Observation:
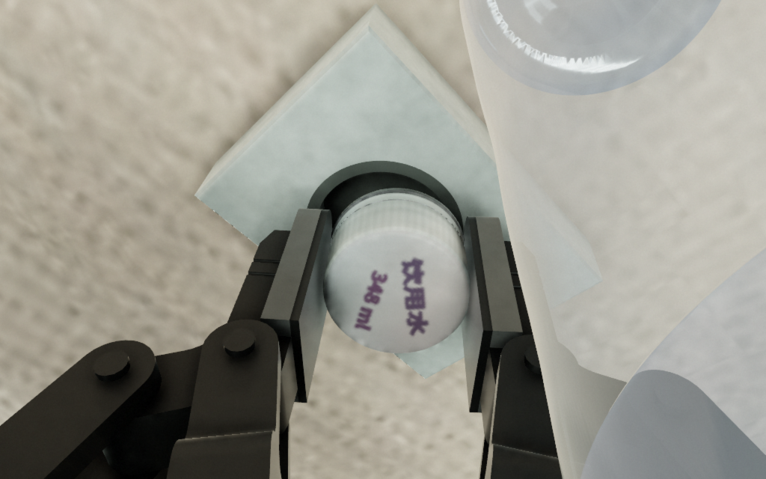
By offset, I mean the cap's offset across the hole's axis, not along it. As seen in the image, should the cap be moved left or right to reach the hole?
Left
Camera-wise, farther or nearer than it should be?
Nearer
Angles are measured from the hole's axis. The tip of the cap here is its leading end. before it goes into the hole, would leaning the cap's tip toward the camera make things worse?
no
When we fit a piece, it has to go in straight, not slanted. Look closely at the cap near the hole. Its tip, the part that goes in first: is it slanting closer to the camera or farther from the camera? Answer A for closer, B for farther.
B
